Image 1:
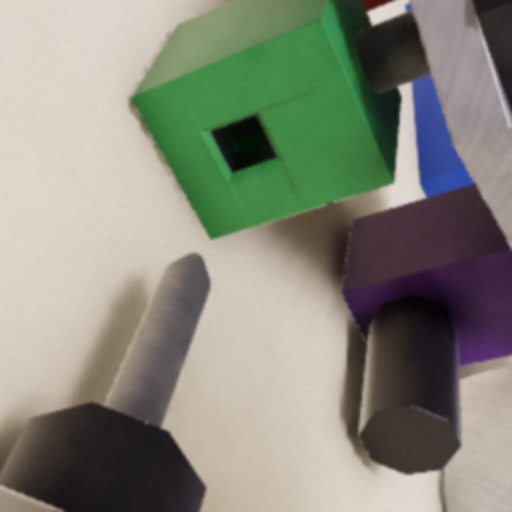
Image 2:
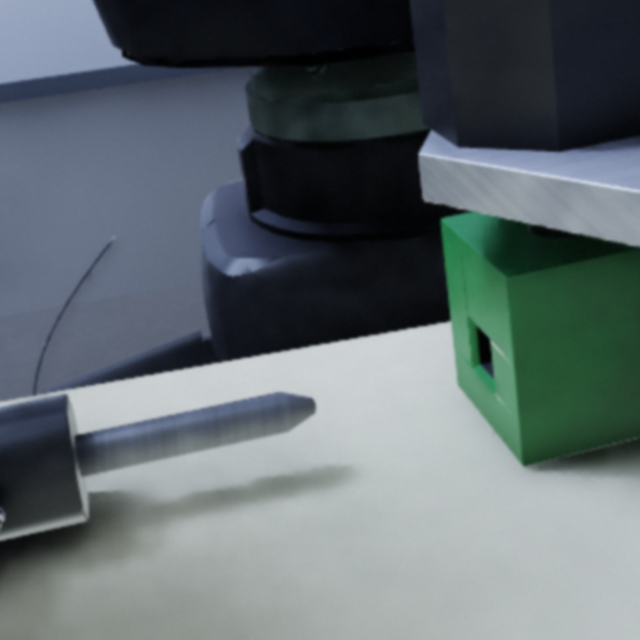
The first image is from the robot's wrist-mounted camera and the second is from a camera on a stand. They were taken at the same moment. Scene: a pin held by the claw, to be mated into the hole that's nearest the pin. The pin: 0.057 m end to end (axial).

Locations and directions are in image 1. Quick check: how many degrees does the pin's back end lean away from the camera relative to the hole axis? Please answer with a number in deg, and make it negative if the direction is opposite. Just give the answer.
-0.6

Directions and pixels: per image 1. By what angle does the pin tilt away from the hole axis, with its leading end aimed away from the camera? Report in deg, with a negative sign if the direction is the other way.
0.6

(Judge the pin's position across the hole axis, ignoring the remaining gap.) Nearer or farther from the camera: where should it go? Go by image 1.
nearer

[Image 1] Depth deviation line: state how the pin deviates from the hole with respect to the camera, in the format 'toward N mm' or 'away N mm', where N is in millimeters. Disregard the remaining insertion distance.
away 2 mm

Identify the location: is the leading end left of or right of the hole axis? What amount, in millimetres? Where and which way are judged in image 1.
0 mm
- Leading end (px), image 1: [195, 259]
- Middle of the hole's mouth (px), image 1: [242, 146]
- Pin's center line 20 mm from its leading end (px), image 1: [142, 391]
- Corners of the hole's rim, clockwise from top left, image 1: [208, 134], [254, 115], [277, 158], [231, 176]
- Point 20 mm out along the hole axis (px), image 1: [207, 236]
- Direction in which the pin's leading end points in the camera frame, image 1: [0.25, -0.55, 0.80]
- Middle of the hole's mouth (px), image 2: [483, 354]
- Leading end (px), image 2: [315, 405]
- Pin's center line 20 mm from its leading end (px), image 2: [155, 439]
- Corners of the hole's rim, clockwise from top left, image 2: [472, 322], [489, 341], [494, 387], [476, 367]
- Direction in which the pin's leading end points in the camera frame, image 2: [0.97, -0.17, 0.14]
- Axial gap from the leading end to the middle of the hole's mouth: 22 mm
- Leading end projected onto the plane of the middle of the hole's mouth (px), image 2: [486, 366]
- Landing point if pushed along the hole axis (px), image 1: [235, 155]
